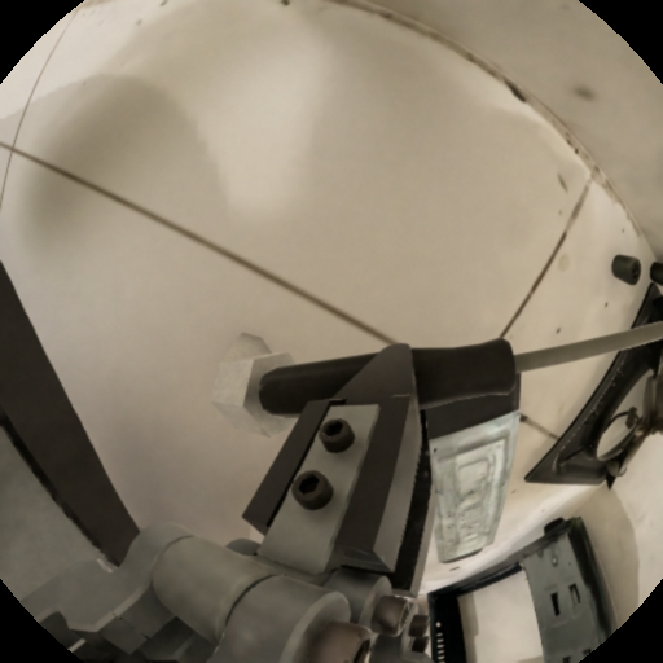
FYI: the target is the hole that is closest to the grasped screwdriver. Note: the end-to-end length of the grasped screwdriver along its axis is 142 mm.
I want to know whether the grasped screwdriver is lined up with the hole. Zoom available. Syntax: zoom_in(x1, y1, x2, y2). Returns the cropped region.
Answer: zoom_in(200, 240, 520, 560)
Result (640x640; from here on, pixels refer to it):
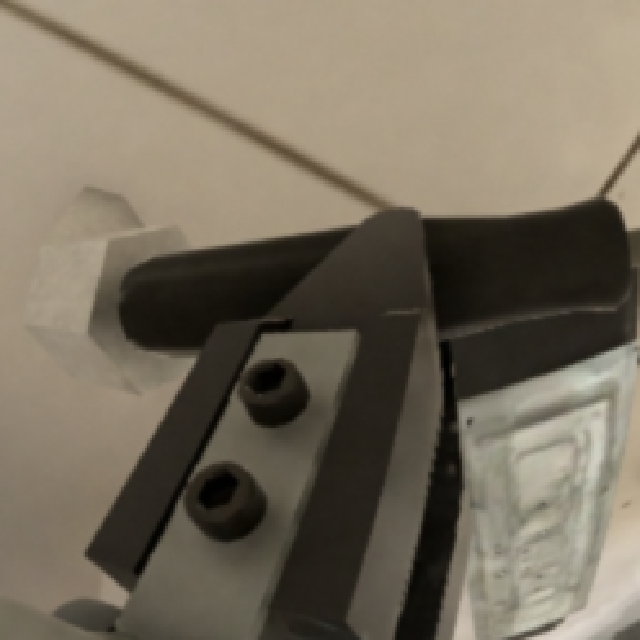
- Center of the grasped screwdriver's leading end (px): (141, 307)
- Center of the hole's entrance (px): (159, 307)
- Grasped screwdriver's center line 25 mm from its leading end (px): (263, 298)
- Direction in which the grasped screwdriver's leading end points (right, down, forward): [-0.89, 0.17, 0.42]
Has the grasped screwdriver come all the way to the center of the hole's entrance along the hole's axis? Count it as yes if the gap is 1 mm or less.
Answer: No
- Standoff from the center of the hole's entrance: 6 mm
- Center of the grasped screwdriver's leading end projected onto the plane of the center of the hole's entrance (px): (123, 306)
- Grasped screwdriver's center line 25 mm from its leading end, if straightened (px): (241, 311)
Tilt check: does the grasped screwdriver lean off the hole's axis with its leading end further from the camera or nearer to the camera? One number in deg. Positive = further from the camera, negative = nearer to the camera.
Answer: -14
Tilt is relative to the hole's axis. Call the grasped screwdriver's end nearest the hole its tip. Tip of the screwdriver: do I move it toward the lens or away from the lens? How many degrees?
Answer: Away from the lens, 14°
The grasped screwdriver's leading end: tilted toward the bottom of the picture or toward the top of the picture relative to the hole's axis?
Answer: Down
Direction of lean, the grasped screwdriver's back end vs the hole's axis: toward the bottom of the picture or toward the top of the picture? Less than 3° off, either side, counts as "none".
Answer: Up
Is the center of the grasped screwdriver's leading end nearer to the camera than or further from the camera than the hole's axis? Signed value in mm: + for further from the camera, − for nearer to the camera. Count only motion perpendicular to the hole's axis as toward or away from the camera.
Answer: -9
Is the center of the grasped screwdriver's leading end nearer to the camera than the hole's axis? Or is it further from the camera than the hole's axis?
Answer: Nearer
